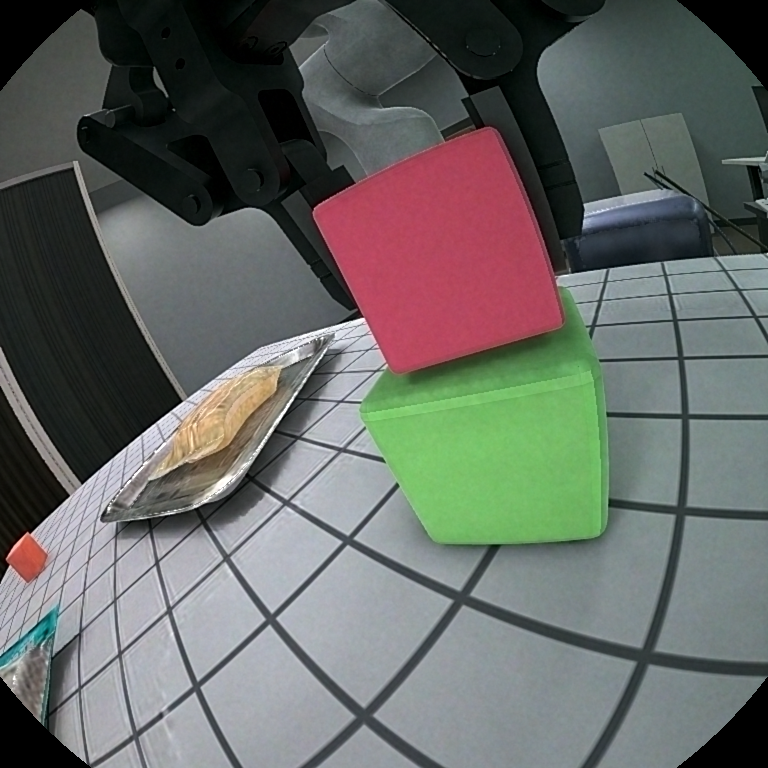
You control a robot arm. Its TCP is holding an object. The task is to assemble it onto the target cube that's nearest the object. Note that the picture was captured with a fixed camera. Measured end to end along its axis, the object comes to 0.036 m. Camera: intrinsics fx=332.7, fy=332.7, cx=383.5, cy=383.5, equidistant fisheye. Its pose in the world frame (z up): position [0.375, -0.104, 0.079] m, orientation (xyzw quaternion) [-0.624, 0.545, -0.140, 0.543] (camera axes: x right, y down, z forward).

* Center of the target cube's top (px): (477, 332)
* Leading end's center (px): (477, 321)
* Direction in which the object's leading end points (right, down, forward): [0.42, 0.82, 0.38]
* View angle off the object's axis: 71°
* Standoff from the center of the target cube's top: 2.9 mm
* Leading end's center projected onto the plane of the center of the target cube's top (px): (481, 332)
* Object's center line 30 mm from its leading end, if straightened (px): (426, 197)
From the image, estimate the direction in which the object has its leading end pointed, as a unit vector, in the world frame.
[0.01, 0.00, -1.00]
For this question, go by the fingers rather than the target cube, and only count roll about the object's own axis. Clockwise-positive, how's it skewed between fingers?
-7°
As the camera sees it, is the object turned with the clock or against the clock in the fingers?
against
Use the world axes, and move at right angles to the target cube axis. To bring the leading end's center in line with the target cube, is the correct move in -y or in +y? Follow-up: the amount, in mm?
+y, 1.1 mm
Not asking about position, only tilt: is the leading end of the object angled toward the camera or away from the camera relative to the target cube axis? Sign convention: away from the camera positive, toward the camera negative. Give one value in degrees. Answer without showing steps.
1
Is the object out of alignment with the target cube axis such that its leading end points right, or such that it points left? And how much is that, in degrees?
0°
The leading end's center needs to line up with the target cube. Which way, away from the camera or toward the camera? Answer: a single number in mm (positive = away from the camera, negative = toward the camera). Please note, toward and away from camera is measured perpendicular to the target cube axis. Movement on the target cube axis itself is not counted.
0.6
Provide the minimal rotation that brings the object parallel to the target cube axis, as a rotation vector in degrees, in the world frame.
[0, 1, 0]
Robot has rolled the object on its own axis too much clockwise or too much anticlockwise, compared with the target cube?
anticlockwise
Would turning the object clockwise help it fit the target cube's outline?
Yes.
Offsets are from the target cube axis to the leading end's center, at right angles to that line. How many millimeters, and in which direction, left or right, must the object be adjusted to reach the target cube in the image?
1.0 mm, left
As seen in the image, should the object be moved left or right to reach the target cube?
Left
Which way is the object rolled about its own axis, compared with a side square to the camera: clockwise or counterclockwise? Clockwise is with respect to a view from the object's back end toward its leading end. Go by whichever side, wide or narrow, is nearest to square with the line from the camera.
Clockwise
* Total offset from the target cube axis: 1.2 mm
